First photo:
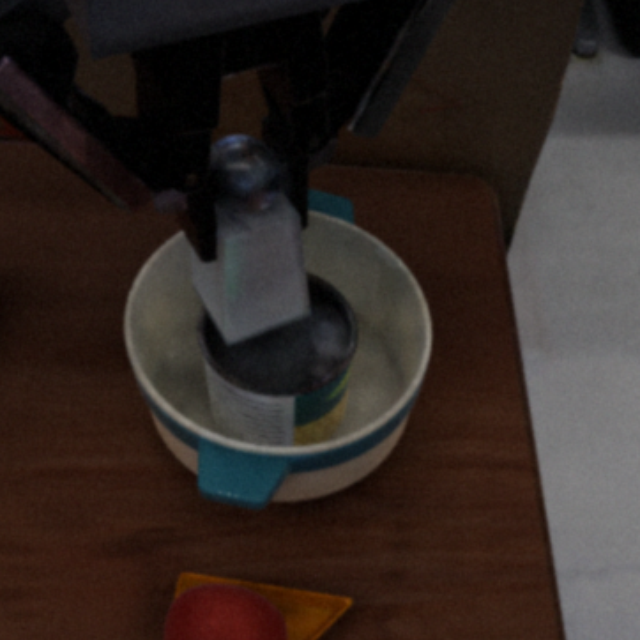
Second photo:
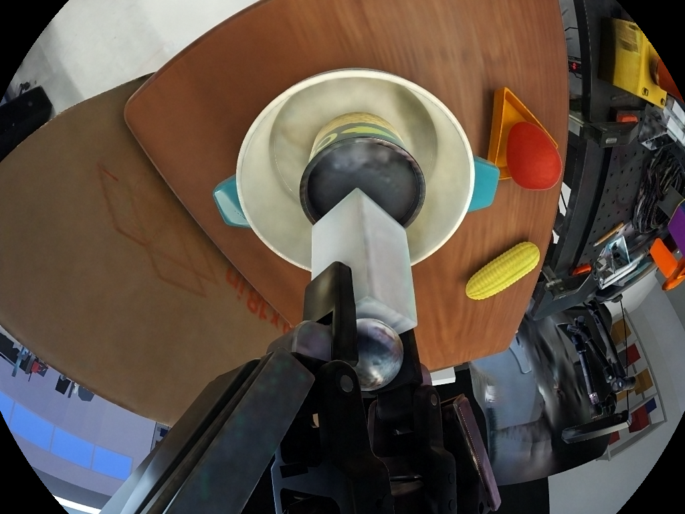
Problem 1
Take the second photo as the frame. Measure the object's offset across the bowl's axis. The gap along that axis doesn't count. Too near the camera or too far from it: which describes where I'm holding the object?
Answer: Too far from it.
